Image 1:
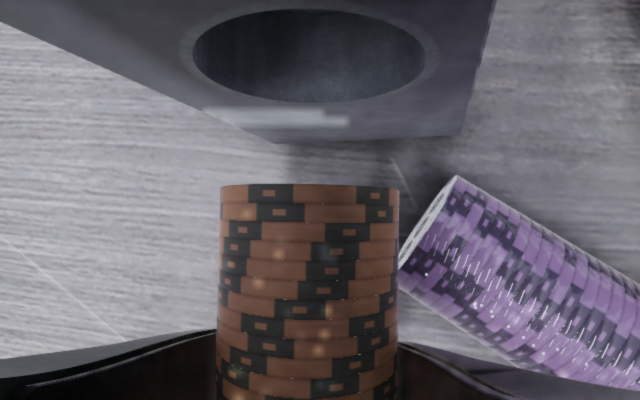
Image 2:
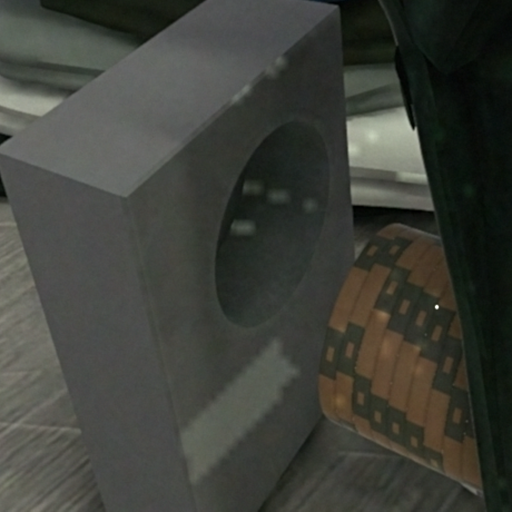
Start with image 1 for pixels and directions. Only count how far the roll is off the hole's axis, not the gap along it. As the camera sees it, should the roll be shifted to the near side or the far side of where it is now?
the near side

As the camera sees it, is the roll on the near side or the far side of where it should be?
the far side

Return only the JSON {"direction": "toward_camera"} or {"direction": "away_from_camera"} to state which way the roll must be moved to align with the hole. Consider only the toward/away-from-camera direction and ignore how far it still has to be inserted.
{"direction": "toward_camera"}
